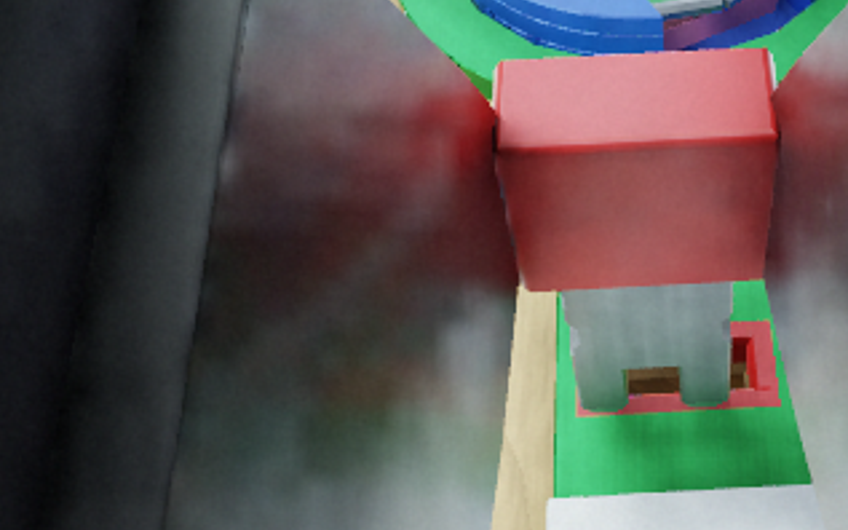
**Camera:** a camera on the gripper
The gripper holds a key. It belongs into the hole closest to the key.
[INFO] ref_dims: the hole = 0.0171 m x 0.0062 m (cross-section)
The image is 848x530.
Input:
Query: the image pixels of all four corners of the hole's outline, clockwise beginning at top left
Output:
x=599, y=348, x=748, y=339, x=753, y=386, x=600, y=395
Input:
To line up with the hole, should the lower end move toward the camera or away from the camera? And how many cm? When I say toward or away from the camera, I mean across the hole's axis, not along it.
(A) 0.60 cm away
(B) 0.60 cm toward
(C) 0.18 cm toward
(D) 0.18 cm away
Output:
A
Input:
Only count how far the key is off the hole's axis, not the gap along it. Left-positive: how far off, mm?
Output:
2.6 mm
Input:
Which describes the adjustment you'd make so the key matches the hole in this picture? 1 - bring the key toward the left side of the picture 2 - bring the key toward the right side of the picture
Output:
2
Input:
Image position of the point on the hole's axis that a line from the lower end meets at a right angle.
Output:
x=675, y=354
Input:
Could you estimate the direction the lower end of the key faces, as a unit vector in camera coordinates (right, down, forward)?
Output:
[0.02, 0.58, 0.81]
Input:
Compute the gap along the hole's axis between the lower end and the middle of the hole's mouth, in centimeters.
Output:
0.25
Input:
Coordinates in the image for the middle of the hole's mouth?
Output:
x=675, y=367
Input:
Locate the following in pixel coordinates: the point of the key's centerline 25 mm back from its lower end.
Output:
x=647, y=281
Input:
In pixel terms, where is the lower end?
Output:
x=654, y=400
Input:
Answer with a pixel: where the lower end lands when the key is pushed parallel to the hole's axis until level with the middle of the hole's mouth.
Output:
x=655, y=413
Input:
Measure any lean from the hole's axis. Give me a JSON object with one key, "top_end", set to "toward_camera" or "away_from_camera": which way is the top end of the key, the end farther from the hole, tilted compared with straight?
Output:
{"top_end": "toward_camera"}
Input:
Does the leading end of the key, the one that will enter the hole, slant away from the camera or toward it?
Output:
away
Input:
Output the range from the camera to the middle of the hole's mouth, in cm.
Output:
14.3 cm
